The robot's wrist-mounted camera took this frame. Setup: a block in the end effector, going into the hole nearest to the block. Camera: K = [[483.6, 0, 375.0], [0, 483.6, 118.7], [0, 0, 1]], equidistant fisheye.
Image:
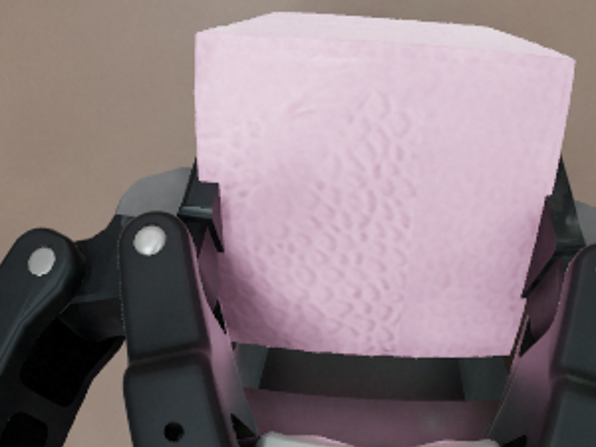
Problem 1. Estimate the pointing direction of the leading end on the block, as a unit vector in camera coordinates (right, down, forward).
[-0.07, 0.96, 0.26]
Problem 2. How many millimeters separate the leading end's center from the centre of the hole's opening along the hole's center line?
9 mm
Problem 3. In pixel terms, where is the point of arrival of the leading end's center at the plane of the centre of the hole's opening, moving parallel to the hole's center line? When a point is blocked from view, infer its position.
(362, 301)
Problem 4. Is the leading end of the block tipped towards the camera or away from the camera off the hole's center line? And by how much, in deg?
towards, 3°
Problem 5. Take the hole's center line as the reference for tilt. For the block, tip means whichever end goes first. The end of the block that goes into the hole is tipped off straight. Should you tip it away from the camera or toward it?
away
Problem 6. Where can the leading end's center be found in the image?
(365, 273)
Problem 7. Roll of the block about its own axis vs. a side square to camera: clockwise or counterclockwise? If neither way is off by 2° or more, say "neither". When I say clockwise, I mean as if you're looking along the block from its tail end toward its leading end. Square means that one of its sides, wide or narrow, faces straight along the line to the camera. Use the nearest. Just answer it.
neither
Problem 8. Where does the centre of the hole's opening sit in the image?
(372, 305)
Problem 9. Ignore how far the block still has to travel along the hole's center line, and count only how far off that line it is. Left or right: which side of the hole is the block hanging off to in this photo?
left
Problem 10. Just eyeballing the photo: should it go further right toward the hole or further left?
It should go further right.
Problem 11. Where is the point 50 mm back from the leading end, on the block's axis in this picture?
(379, 74)
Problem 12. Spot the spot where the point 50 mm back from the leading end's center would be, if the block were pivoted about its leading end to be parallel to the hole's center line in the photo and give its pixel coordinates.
(383, 77)
